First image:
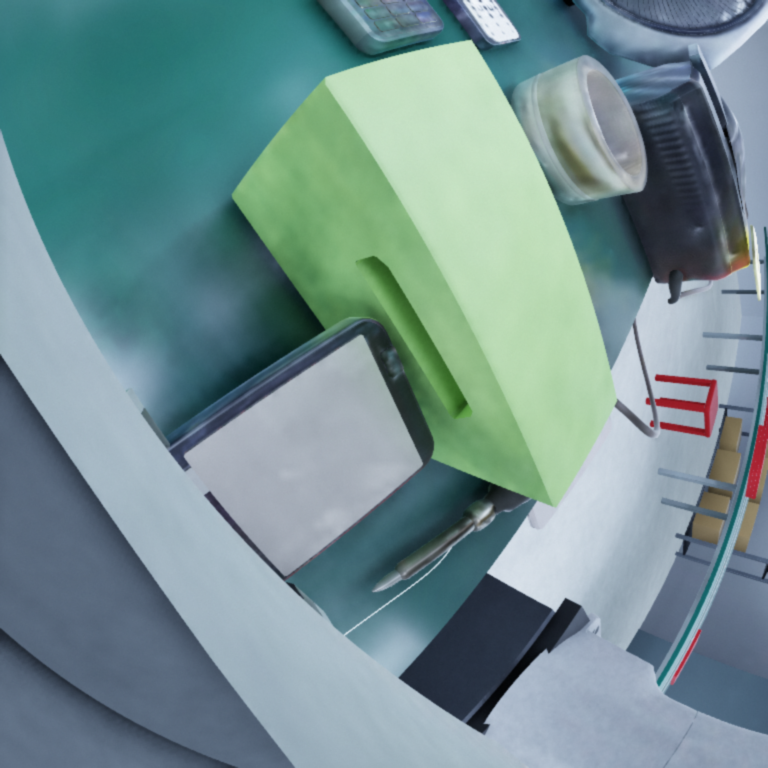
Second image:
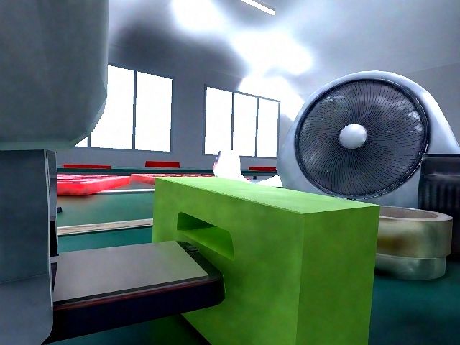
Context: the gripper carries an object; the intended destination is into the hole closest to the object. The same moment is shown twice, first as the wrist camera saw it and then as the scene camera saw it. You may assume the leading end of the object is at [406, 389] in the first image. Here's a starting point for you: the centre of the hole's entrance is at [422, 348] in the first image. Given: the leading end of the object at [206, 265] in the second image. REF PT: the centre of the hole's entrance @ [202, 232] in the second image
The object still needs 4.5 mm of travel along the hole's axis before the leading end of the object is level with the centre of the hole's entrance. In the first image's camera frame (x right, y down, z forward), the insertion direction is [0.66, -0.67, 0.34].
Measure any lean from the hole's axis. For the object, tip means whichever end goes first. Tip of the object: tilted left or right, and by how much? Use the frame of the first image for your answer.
Right by 8.4°
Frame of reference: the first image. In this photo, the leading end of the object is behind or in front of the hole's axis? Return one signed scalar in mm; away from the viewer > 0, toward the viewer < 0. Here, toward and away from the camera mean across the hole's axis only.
15.7
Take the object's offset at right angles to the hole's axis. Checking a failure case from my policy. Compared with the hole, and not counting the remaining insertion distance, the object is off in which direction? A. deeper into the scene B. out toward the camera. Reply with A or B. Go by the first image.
A
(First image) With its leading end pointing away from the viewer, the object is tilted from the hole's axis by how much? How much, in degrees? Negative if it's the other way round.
3.5
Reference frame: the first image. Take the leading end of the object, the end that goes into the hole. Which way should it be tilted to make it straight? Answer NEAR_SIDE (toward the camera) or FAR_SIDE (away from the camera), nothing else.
NEAR_SIDE
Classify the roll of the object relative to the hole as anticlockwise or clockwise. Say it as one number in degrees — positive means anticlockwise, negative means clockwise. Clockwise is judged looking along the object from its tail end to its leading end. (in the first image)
-1.0
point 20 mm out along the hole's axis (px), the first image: [367, 404]
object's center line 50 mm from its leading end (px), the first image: [257, 501]
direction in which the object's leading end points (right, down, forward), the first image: [0.74, -0.54, 0.39]
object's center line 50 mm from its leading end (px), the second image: [78, 284]
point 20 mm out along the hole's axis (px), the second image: [163, 237]
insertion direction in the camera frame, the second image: [0.80, 0.01, 0.59]
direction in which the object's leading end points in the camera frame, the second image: [0.89, 0.00, 0.46]
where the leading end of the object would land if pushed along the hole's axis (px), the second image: [214, 263]
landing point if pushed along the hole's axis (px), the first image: [416, 378]
